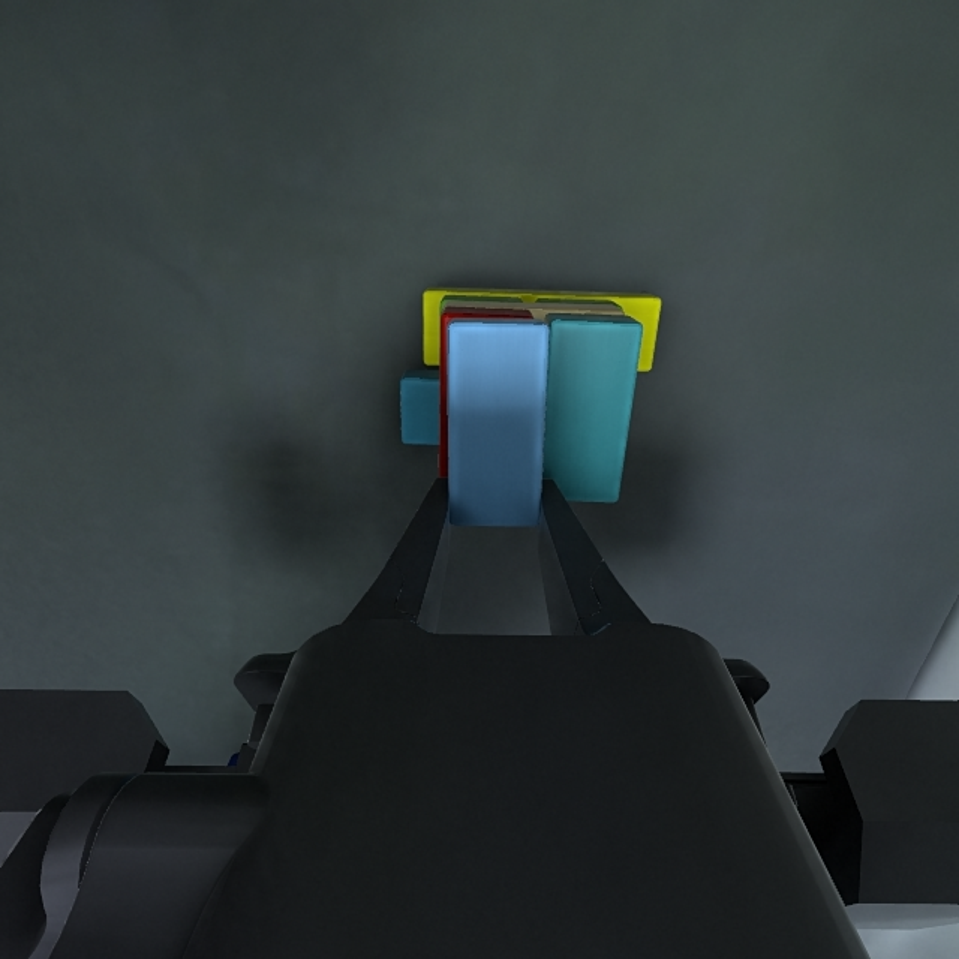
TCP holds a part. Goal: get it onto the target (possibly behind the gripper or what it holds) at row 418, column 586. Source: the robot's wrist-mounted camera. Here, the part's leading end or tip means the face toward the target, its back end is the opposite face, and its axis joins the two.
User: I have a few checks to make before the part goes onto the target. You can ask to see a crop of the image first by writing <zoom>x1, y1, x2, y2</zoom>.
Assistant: <zoom>260, 120, 730, 590</zoom>
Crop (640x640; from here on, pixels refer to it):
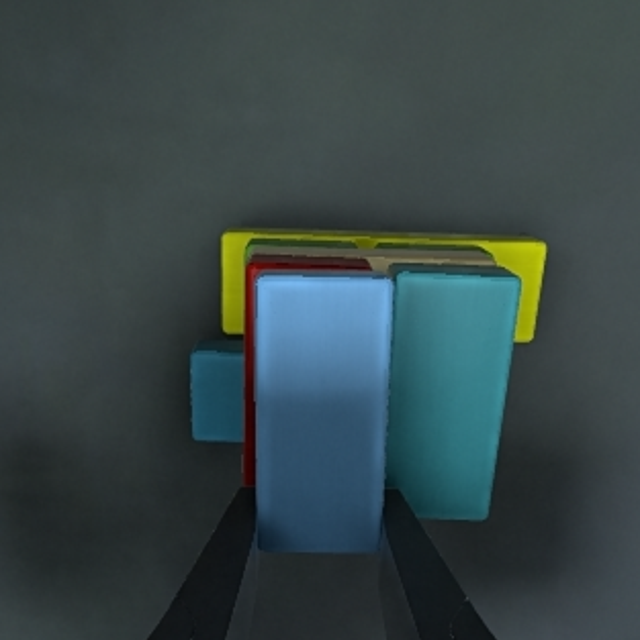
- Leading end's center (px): (319, 405)
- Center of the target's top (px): (444, 405)
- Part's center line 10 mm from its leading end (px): (320, 416)
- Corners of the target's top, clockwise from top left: (393, 271), (526, 275), (489, 523), (373, 519)
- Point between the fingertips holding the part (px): (311, 502)
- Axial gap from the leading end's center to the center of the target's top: 2.9 mm
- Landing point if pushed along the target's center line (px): (319, 400)

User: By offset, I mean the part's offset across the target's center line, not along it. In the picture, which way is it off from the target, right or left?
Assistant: left

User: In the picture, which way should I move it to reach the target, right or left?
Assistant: right

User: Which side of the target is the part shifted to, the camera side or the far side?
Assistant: The camera side, 9.7 mm.

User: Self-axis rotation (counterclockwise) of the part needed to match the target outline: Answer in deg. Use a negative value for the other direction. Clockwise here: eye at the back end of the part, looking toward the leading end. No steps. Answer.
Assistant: -1.4
